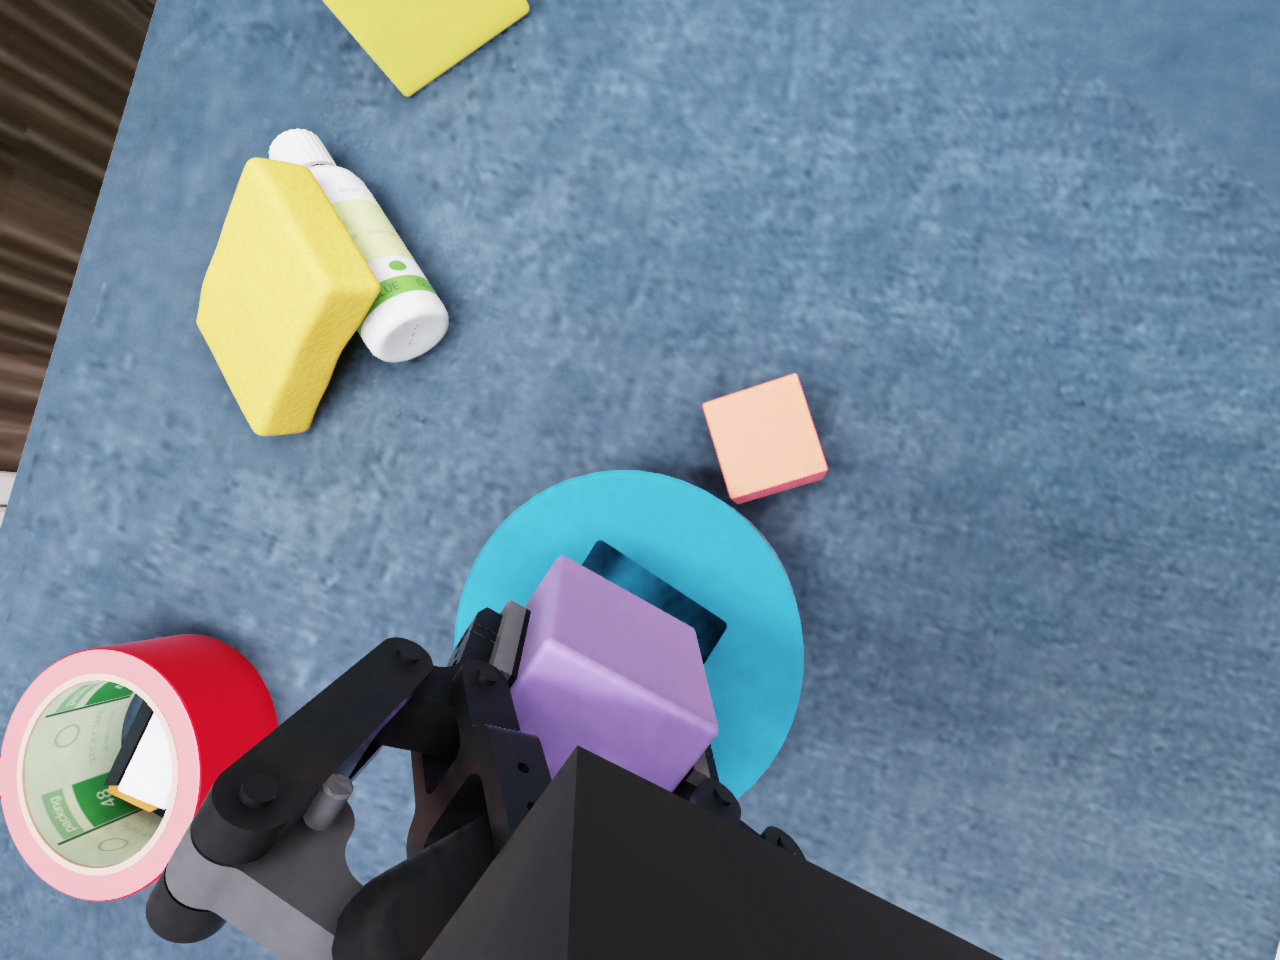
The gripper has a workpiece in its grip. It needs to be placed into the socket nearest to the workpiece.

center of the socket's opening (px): (619, 648)
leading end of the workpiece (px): (586, 653)
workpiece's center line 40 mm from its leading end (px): (581, 736)
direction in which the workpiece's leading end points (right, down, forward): [-0.05, -0.30, 0.95]
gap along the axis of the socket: 27 mm
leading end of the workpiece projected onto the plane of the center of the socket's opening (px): (607, 641)
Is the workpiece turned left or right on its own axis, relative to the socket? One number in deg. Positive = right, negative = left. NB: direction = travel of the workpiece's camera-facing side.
2
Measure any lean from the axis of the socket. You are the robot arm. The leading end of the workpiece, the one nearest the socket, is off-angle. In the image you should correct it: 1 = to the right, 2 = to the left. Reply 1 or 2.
1
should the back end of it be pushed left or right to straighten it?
left
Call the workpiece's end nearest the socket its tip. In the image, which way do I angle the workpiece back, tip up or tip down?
Tip down
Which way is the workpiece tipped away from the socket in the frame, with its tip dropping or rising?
rising
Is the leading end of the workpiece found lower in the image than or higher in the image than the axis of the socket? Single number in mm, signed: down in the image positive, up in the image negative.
-2
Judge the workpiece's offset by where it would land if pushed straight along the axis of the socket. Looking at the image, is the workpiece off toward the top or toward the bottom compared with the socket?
It's off toward the top of the image.
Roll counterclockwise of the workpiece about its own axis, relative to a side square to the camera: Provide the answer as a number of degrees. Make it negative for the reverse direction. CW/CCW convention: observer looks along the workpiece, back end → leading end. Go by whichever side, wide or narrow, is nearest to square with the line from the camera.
-29
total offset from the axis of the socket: 5 mm
